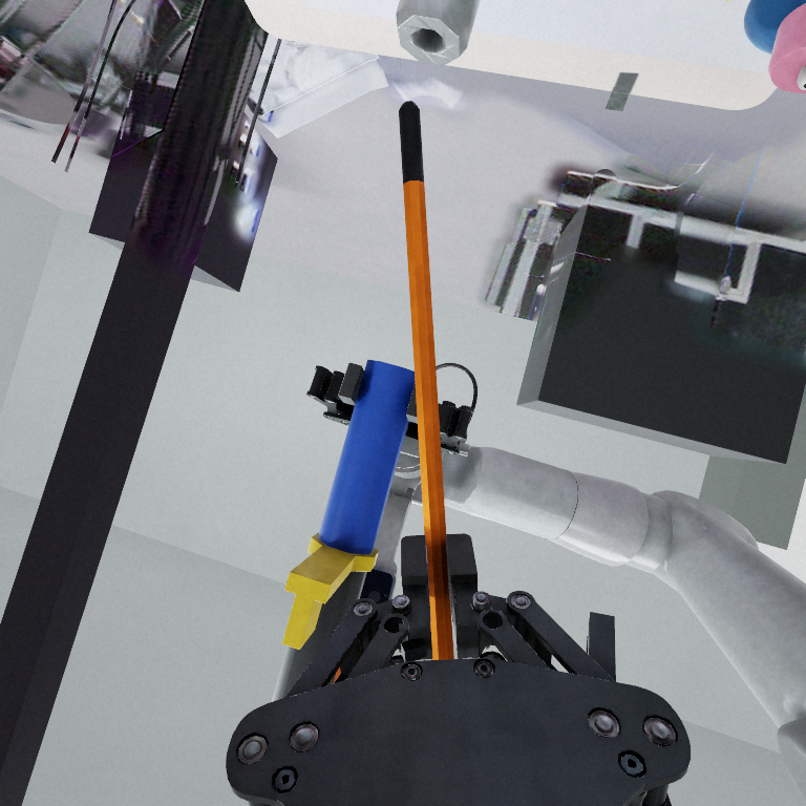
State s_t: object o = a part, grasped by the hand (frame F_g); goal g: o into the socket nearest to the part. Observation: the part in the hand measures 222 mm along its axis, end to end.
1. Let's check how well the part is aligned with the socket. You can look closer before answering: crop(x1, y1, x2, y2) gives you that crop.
crop(280, 0, 510, 230)
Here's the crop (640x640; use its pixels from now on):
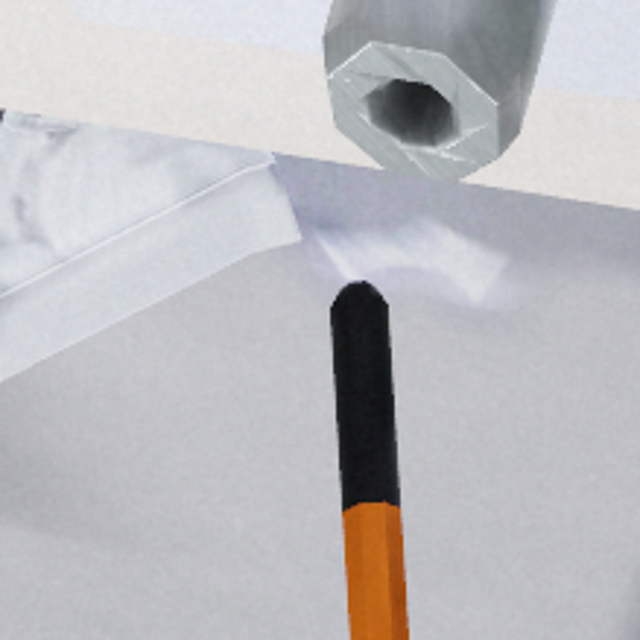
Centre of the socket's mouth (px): (413, 118)
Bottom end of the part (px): (357, 290)
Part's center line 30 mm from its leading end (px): (372, 535)
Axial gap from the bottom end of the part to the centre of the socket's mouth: 22.0 mm
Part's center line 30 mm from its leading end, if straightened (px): (290, 528)
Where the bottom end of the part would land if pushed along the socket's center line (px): (406, 116)
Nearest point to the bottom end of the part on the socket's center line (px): (364, 291)
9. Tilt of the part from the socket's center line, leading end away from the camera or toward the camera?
Away
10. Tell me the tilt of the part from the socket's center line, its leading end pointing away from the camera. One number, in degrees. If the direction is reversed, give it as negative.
+4
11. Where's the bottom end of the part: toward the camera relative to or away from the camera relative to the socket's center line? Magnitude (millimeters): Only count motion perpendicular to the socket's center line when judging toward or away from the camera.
Away, 0.2 mm
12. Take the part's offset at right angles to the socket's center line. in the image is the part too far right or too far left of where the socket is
too far left
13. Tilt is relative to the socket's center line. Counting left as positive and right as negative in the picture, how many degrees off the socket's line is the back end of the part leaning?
-19°
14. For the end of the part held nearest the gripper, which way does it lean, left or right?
right
